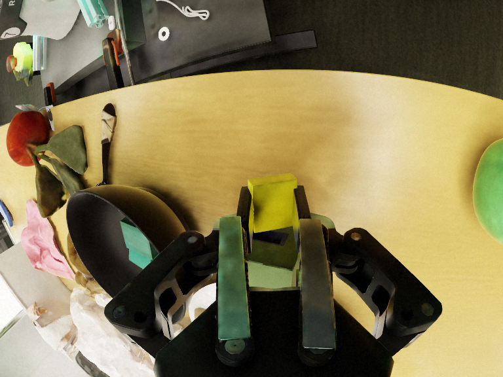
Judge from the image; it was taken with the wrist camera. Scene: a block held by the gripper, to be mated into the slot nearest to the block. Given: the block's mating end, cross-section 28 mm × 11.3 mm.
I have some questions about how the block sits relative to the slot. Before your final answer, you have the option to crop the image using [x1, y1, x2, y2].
[190, 150, 320, 280]
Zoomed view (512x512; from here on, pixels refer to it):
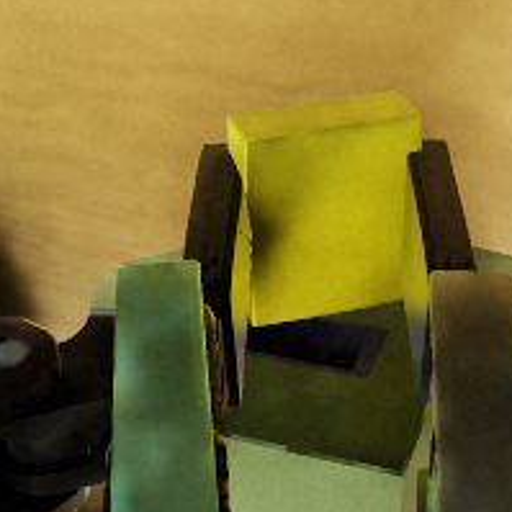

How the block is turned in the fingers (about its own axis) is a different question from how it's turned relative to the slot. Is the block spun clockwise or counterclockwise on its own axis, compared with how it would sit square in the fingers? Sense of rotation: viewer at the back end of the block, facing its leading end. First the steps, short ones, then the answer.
Across its leading end, its midline runs from (243, 311) to (402, 283)
Square in the fingers, that would run from (241, 298) to (408, 296)
So it's rolled about 17° counterclockwise
Answer: counterclockwise

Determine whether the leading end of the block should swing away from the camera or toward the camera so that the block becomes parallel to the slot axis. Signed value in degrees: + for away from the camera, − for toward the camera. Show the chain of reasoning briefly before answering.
If it were straight, the block would be seen about 56° from end-on
It's seen about 58° from end-on
Its back end leans 58 - 56 = 2° away from the camera, so its leading end points toward the camera
Answer: 2

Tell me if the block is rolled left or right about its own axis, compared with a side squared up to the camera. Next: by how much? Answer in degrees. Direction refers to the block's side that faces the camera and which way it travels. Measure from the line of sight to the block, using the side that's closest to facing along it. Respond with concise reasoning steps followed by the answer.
Across its leading end, its midline runs from (243, 311) to (402, 283)
Square to the camera, that would run from (241, 297) to (408, 296)
So it's rolled about 18° right
Answer: 18 deg right

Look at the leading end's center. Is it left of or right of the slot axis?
right

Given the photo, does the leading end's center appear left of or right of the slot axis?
right

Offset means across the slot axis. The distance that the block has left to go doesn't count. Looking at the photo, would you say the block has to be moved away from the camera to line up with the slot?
Yes

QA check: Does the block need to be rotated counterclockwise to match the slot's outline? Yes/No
No

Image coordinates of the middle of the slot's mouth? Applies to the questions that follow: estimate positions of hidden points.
(283, 335)

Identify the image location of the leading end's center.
(324, 297)

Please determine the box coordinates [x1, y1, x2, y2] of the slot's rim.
[195, 302, 371, 371]

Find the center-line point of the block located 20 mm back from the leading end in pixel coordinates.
(324, 189)

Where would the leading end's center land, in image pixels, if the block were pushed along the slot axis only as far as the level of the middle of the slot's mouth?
(323, 359)
